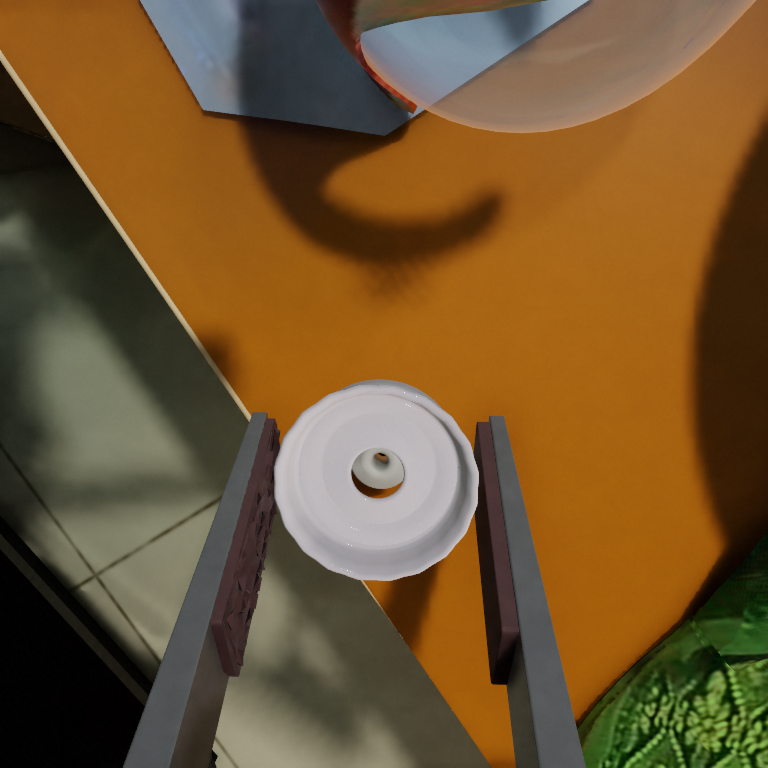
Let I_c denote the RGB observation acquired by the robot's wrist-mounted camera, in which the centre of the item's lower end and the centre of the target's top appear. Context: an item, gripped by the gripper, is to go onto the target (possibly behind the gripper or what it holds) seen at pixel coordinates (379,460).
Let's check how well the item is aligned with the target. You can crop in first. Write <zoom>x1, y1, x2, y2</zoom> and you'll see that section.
<zoom>220, 280, 500, 560</zoom>
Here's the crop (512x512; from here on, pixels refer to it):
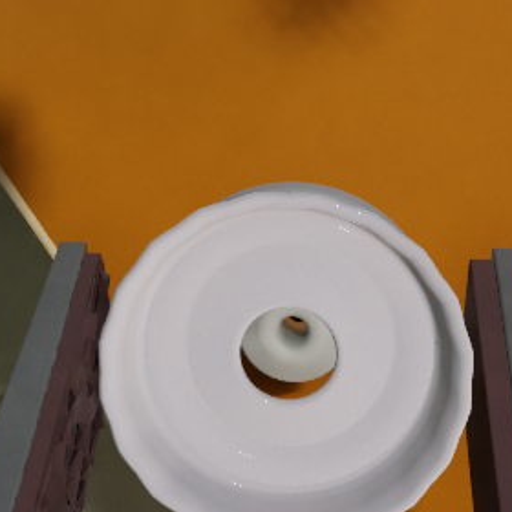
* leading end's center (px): (292, 322)
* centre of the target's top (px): (291, 330)
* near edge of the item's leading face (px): (342, 190)
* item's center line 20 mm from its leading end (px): (285, 369)
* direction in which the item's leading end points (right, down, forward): [0.04, -0.18, 0.98]
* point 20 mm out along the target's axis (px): (273, 377)
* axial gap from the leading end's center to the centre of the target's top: 3.3 mm
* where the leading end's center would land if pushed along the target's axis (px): (295, 316)
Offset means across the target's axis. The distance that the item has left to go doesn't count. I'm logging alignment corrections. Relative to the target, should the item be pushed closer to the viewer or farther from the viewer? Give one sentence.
It should be pushed farther from the viewer.
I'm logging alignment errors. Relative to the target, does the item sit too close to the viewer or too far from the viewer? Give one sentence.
It sits too close to the viewer.
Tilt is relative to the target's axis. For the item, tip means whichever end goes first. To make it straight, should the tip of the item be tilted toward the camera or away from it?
The tip should be tilted 2° toward the camera.
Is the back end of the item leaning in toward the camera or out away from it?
toward
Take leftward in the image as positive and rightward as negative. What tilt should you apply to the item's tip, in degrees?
-4°
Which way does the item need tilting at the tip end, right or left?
Right
